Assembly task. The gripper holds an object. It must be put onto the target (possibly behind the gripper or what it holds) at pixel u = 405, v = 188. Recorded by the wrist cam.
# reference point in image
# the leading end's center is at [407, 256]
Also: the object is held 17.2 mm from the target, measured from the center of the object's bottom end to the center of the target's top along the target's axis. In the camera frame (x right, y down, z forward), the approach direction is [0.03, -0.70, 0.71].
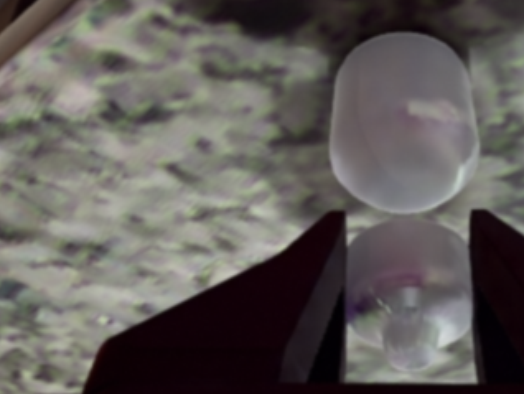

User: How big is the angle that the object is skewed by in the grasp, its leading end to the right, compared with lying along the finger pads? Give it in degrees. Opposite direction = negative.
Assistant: 0

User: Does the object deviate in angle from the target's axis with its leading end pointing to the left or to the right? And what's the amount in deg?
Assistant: 0°

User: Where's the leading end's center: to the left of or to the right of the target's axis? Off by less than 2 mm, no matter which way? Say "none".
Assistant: none

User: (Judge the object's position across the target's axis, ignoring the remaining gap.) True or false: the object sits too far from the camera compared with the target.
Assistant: False

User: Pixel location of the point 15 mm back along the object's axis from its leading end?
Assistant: [410, 329]

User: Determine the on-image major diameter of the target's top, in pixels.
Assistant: 89

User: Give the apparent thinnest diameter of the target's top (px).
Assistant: 57

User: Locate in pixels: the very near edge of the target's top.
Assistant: [404, 158]

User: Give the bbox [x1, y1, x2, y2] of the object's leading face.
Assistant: [343, 215, 471, 294]

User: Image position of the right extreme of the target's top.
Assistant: [450, 187]

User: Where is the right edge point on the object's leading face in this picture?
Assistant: [472, 255]

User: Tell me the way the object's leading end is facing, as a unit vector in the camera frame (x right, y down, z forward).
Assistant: [0.03, -0.69, 0.72]

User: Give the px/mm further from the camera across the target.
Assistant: 3.4

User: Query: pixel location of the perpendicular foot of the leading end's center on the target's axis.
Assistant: [407, 262]

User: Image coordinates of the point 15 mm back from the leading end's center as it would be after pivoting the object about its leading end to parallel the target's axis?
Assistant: [409, 329]

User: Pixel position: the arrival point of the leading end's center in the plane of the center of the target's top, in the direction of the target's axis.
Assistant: [405, 182]
